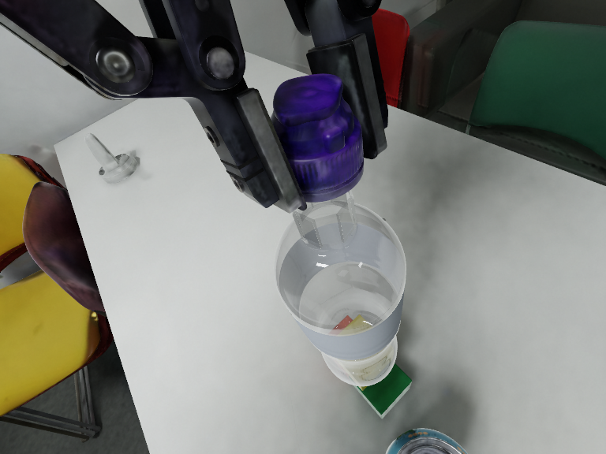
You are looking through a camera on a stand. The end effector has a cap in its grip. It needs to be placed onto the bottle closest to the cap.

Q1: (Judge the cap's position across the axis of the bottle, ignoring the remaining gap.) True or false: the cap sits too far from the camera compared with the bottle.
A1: False
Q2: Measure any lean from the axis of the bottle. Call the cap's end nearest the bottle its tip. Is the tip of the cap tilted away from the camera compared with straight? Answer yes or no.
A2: no
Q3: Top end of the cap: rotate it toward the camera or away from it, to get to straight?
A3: Toward
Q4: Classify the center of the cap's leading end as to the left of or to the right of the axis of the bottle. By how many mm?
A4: right, 1.4 mm
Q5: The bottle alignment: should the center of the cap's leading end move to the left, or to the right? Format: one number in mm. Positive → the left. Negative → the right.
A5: 1.4
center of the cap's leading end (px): (317,170)
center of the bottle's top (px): (320,195)
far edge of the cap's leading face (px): (311,145)
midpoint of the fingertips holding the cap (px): (324,176)
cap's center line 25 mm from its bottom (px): (306,104)
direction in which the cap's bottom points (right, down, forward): [0.17, 0.64, 0.75]
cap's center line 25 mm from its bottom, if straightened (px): (302,107)
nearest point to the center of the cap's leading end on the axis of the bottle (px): (313,167)
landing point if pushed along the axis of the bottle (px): (324,198)
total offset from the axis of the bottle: 2.6 mm
